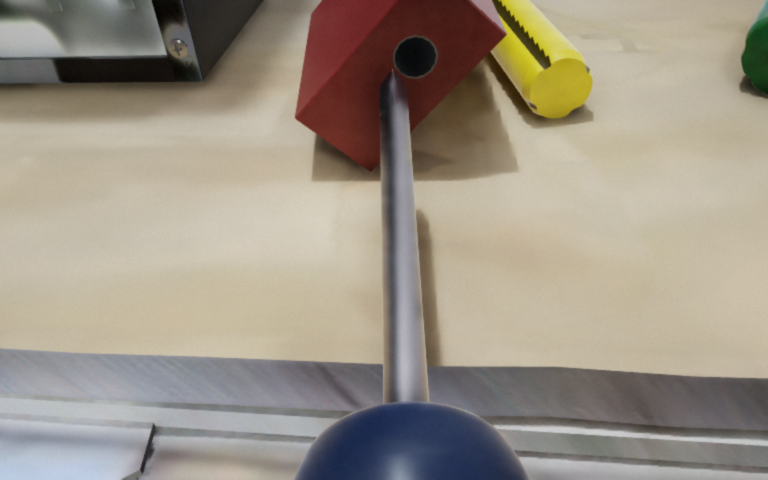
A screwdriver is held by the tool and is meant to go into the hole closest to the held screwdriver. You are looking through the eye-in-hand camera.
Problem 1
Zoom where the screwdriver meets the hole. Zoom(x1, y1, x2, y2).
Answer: zoom(300, 0, 480, 180)
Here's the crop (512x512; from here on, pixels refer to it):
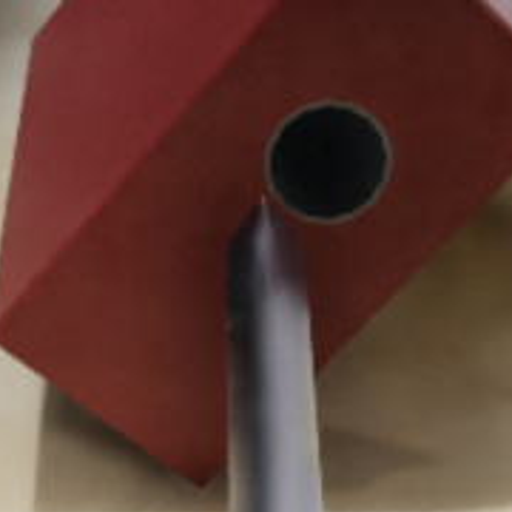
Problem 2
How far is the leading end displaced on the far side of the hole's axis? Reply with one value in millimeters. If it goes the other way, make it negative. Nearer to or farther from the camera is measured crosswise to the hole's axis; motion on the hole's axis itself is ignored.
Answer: -2
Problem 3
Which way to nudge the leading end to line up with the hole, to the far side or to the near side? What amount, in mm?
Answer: Far side, 2 mm
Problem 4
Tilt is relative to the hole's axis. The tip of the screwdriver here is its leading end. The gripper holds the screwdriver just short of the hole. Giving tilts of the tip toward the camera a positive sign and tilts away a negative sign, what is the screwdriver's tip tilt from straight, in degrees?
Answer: +4°
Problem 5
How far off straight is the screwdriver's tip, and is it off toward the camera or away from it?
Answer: 4°, toward the camera
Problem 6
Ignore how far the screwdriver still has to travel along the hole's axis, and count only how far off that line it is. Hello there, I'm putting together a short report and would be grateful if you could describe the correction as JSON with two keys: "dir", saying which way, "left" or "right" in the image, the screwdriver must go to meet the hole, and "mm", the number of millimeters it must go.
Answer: {"dir": "right", "mm": 4}
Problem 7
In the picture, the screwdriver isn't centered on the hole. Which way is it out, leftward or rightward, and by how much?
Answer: Leftward, 4 mm
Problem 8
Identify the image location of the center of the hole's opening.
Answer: (328, 163)
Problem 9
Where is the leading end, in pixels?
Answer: (263, 205)
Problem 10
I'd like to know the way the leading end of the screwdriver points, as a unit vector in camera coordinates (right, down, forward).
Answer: [-0.01, -0.68, 0.74]
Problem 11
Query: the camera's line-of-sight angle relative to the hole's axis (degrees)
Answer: 24°
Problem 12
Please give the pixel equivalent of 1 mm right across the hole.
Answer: 15.0
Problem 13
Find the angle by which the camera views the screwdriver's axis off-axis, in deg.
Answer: 28°
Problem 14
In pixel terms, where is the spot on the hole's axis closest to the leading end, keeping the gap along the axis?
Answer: (339, 232)
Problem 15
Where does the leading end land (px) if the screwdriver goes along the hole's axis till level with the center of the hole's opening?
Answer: (257, 137)
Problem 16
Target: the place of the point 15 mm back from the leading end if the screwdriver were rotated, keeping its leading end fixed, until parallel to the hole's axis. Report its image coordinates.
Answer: (273, 320)
